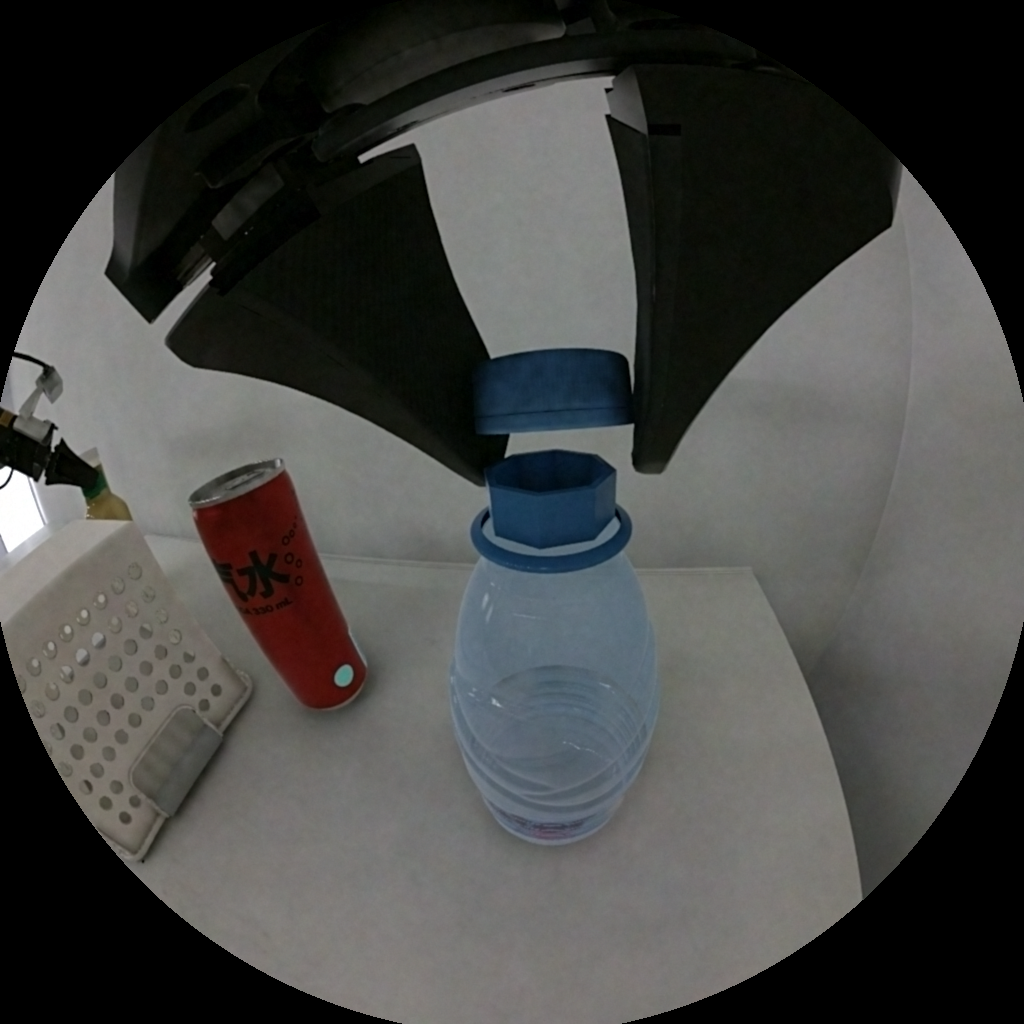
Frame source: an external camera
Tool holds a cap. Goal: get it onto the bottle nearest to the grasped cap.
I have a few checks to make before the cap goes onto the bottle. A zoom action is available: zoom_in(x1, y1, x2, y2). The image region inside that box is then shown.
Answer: zoom_in(470, 290, 690, 510)
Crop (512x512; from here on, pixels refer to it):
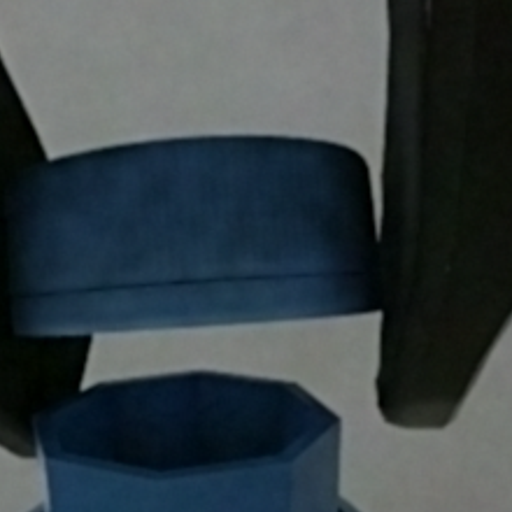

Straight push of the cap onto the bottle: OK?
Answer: No. Swing the cap's rear end 11.0 deg toward the viewer, pivoting on its leading end. Move the cap 2 mm to the left and 6 mm toward the viewer. Then push it straight on.
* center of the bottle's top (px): [181, 414]
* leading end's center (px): [198, 318]
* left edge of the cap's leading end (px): [17, 333]
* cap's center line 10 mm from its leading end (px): [189, 201]
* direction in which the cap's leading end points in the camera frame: [0.09, 0.96, 0.26]
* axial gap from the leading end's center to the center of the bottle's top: 6 mm
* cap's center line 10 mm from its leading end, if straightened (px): [191, 201]
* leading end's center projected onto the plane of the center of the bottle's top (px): [202, 390]
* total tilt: 11.0 deg
